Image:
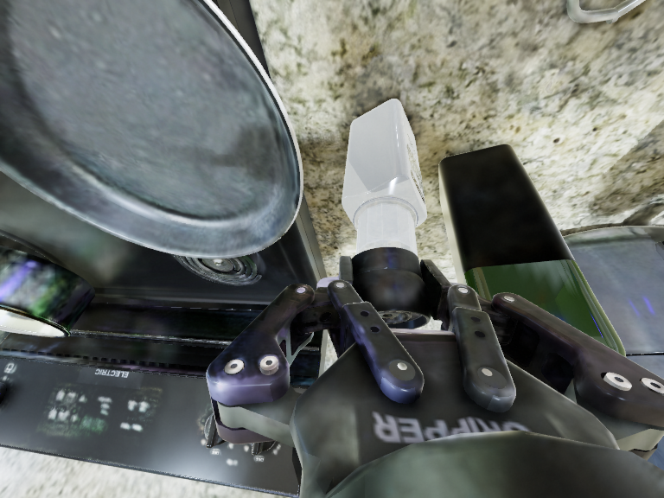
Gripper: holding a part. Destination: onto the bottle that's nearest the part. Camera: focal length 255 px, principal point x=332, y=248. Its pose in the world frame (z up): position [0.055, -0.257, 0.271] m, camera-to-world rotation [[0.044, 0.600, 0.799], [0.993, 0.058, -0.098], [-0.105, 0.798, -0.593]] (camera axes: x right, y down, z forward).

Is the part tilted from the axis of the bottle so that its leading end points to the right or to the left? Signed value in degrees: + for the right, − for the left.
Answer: -3.9

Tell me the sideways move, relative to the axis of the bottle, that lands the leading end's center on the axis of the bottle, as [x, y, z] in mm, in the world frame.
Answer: [-1.9, 1.6, 0.0]

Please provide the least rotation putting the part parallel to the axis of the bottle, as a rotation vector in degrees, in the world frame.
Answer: [5, -5, 0]

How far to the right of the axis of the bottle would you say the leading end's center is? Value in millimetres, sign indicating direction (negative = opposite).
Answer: -1.9

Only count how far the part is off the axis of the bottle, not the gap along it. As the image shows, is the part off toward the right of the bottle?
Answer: No

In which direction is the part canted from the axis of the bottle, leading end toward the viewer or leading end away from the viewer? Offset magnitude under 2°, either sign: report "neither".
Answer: toward

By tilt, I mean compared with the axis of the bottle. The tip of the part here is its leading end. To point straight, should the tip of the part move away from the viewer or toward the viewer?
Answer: away

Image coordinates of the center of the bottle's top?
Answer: x=385, y=257

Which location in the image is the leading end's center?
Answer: x=382, y=264

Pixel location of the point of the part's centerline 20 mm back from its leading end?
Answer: x=385, y=292

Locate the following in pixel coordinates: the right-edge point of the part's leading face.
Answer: x=419, y=262

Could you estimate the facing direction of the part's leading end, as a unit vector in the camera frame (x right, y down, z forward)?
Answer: [0.02, -0.85, 0.52]

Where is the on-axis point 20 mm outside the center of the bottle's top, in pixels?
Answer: x=386, y=283

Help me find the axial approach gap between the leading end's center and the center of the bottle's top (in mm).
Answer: 4.8

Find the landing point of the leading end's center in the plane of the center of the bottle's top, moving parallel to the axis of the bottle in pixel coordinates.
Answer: x=382, y=259

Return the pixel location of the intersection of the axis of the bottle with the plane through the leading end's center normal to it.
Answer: x=385, y=263
